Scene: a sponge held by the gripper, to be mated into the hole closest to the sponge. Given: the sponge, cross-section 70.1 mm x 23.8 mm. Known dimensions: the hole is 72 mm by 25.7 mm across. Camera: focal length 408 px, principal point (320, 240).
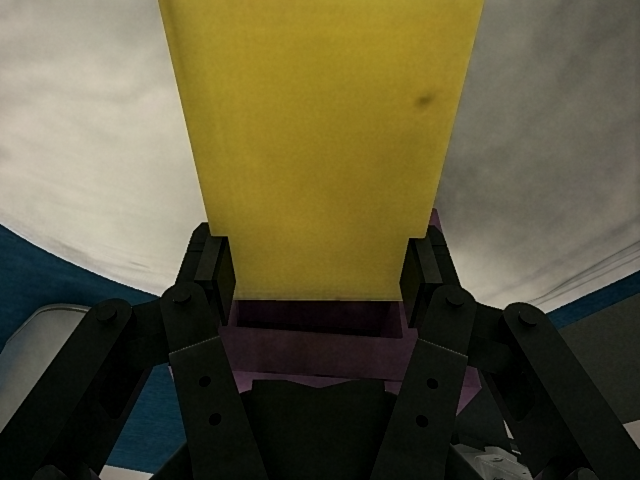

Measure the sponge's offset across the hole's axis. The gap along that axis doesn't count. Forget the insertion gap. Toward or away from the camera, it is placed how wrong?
Too far away from the camera
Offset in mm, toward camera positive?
-3.9 mm
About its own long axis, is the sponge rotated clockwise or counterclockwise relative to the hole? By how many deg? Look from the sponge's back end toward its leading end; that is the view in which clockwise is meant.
Counterclockwise, 2 degrees
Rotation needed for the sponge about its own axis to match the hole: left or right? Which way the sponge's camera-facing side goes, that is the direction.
Left
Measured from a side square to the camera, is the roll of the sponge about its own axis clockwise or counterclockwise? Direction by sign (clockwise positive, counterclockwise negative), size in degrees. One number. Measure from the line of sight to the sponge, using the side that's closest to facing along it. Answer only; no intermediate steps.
0
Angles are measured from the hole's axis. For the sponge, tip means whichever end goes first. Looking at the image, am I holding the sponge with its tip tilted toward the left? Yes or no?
No
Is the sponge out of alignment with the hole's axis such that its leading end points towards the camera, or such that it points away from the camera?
Towards
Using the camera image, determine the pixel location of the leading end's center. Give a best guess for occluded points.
(317, 278)
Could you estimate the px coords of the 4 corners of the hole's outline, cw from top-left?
(233, 274), (396, 287), (403, 339), (222, 325)
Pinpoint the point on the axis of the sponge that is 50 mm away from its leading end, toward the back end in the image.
(318, 172)
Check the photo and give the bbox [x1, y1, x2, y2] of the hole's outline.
[222, 274, 403, 339]
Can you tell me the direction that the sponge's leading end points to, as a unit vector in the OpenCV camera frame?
[-0.01, 0.74, 0.68]
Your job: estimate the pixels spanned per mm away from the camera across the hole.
2.0
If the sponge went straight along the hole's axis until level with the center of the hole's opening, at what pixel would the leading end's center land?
(314, 297)
